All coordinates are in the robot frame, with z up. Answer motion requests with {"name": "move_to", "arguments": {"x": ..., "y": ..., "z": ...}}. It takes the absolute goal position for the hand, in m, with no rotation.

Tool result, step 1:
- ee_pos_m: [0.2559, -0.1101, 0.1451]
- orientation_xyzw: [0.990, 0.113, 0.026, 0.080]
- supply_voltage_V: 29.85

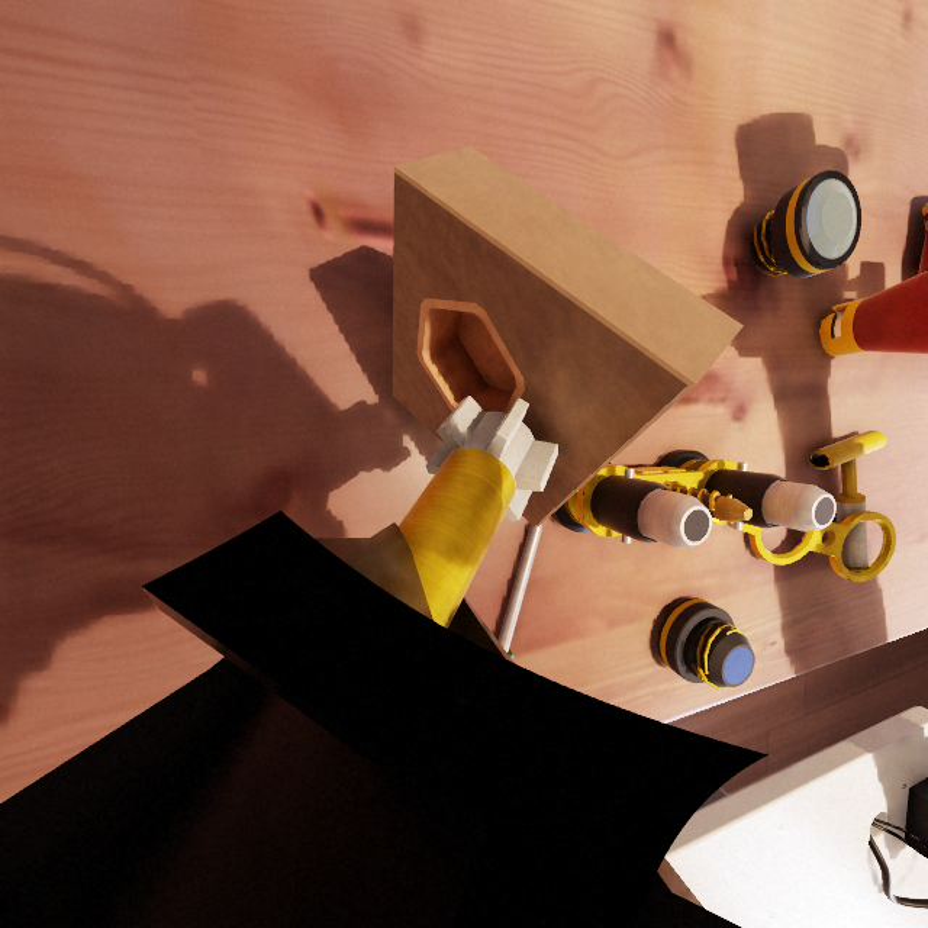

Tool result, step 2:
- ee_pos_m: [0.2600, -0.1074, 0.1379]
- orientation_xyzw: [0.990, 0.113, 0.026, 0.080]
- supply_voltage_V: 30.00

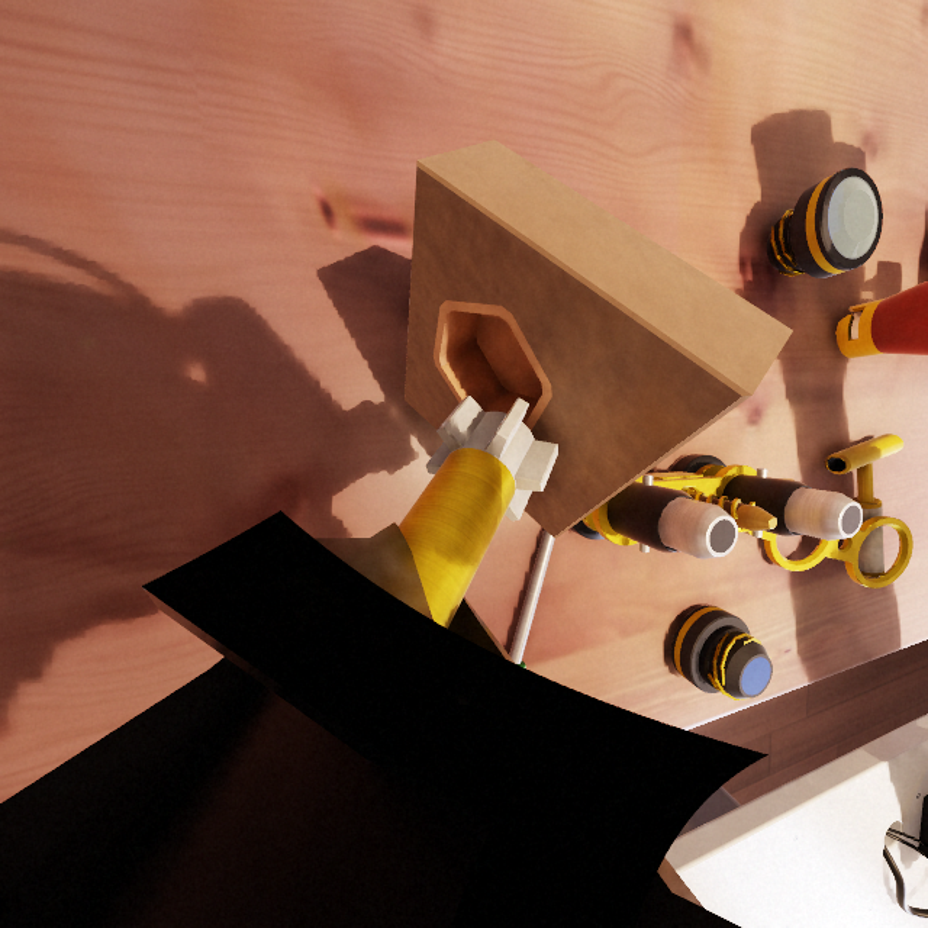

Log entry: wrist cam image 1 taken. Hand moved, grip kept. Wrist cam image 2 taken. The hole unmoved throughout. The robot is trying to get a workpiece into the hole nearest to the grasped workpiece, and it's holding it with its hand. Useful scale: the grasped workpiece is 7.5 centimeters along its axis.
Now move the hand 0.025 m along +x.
{"name": "move_to", "arguments": {"x": 0.2850, "y": -0.1074, "z": 0.1379}}
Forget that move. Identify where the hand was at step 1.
[0.2559, -0.1101, 0.1451]
